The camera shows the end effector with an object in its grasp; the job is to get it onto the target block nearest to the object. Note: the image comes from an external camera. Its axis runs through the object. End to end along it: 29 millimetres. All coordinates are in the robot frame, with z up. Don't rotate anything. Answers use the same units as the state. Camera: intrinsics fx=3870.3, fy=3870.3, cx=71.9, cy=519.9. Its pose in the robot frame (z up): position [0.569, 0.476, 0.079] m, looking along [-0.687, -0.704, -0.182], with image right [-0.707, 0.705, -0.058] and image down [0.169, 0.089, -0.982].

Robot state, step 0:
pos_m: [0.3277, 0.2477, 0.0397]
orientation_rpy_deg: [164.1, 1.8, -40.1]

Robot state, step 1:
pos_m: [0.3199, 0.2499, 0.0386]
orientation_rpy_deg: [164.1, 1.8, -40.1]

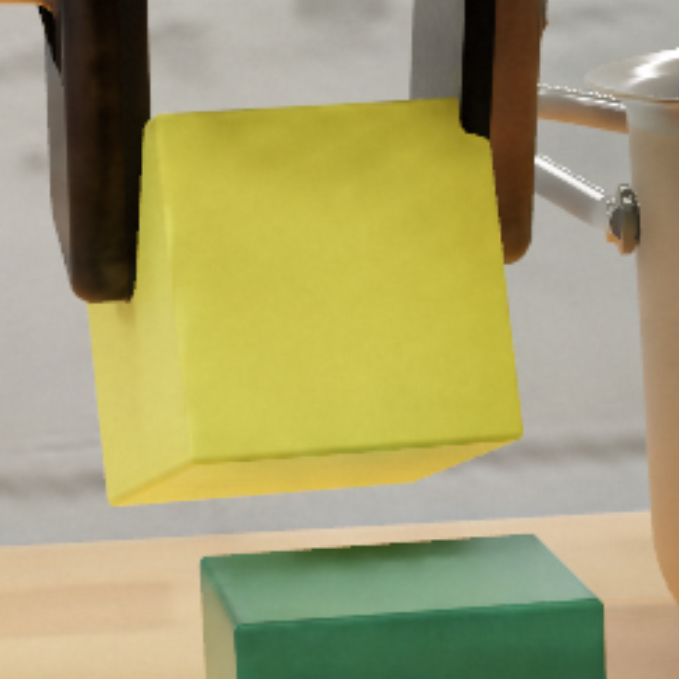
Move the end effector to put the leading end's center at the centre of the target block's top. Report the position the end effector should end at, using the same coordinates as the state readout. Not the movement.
[0.3278, 0.2656, 0.0328]
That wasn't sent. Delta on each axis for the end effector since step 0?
[-0.0078, 0.0022, -0.0011]
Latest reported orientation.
[164.1, 1.8, -40.1]
